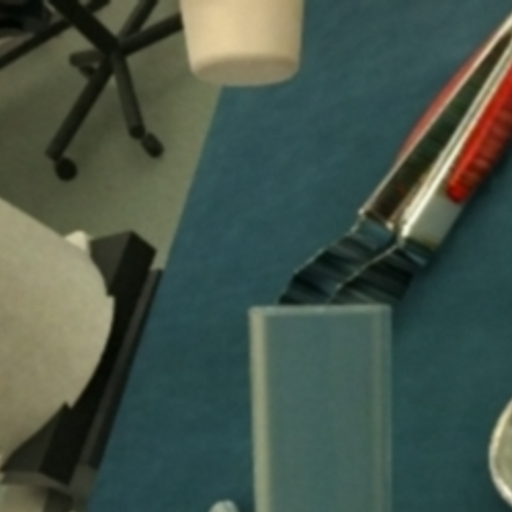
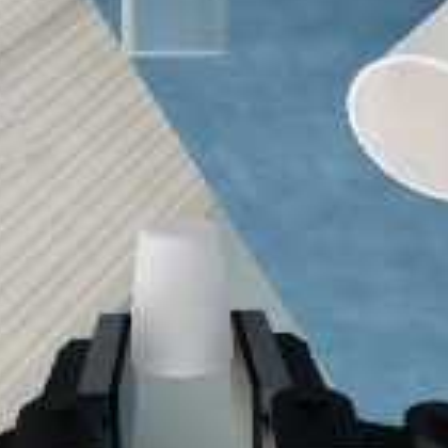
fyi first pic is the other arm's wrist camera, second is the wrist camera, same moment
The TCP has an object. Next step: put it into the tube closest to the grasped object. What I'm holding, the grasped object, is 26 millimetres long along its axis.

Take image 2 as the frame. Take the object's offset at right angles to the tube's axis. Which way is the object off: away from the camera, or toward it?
toward
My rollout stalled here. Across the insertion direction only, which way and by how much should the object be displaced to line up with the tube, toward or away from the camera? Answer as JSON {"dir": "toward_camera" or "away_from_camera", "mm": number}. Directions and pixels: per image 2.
{"dir": "away_from_camera", "mm": 10}
